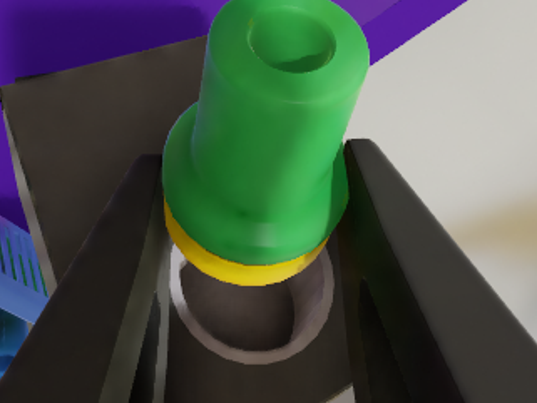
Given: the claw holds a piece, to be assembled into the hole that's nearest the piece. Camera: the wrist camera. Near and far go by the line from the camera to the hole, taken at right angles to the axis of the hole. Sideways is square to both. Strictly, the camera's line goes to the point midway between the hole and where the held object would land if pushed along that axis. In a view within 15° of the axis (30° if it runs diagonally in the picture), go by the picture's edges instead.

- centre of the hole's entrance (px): (253, 270)
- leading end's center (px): (248, 200)
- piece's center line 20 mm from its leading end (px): (272, 110)
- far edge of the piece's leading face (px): (281, 138)
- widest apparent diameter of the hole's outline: 153 px
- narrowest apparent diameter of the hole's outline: 141 px
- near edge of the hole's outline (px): (219, 341)
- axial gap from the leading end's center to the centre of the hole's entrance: 21.8 mm
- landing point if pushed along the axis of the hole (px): (221, 262)
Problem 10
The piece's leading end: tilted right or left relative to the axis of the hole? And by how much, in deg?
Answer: 4 deg right
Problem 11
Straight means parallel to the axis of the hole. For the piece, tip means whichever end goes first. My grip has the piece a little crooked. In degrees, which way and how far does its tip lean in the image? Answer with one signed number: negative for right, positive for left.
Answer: -4°
